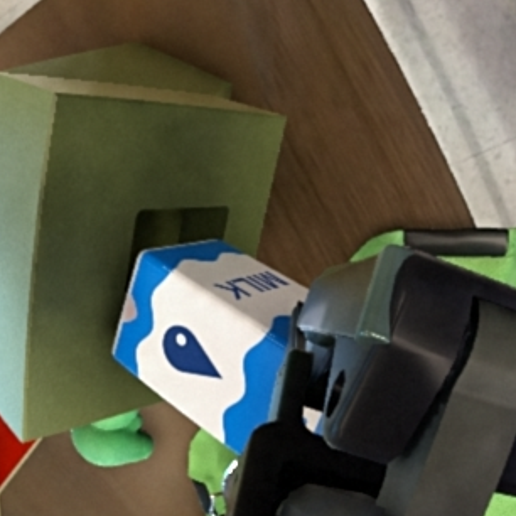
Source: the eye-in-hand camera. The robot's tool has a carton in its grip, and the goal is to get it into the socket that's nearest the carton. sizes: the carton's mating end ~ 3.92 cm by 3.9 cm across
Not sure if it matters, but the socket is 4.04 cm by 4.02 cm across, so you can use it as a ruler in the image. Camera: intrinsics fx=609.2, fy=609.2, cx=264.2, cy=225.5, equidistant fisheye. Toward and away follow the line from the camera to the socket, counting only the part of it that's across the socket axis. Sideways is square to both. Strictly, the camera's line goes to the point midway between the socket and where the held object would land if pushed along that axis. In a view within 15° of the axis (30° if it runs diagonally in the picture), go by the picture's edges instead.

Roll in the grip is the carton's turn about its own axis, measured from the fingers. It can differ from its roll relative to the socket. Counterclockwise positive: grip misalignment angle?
+2°

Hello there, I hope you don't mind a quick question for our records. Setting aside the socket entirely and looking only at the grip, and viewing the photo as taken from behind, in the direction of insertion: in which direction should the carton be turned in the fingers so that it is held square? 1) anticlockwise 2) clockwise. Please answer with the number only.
2

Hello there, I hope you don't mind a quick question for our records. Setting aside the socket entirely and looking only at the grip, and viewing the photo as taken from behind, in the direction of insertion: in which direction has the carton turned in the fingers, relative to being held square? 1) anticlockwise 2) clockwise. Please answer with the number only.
1

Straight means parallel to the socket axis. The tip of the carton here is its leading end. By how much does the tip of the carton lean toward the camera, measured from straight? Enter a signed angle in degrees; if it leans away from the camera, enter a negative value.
10°

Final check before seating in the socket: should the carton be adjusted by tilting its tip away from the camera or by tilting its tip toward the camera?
It should be adjusted by tilting its tip 10° away from the camera.

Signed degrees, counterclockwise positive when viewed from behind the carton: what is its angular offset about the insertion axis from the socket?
-2

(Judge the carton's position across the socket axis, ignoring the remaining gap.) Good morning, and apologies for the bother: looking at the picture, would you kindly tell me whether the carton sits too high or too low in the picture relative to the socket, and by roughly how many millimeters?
Too low, by 10.8 mm

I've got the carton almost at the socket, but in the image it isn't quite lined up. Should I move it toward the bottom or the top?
top

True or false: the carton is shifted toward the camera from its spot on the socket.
True

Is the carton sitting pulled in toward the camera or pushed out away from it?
Pulled in toward the camera, 2.9 mm.

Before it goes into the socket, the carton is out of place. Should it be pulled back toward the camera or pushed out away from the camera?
Pushed out
